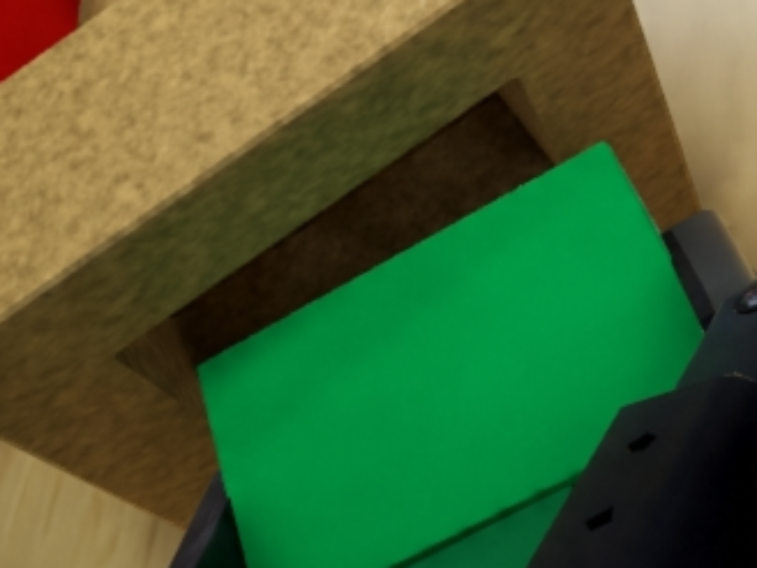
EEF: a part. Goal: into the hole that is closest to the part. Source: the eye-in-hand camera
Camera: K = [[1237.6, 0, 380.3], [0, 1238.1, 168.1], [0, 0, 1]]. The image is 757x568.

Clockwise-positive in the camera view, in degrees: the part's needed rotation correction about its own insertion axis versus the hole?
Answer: 4°
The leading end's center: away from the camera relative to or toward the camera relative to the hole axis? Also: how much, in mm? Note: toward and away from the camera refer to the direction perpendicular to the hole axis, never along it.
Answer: Away, 5.2 mm
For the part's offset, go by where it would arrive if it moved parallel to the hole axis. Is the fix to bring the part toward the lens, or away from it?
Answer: Toward the lens, 5.2 mm.
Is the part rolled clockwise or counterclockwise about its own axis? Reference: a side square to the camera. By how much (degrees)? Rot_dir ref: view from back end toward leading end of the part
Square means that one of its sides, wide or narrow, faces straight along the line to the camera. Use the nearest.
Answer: Counterclockwise, 13°
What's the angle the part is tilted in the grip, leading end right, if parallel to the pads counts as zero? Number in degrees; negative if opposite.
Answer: 0
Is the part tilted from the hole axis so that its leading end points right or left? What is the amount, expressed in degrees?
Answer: Right, 10°
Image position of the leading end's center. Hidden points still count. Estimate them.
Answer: [439, 303]
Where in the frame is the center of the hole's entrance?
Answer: [360, 268]
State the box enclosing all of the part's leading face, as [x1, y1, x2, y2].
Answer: [193, 138, 668, 438]
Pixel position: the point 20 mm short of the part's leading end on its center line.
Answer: [487, 425]
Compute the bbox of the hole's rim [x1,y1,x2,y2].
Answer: [111, 74, 576, 433]
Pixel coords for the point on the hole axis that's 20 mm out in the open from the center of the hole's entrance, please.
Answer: [425, 376]
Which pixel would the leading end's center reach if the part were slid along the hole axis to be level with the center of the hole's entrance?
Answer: [411, 259]
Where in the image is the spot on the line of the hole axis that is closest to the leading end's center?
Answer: [387, 313]
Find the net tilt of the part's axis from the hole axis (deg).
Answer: 10°
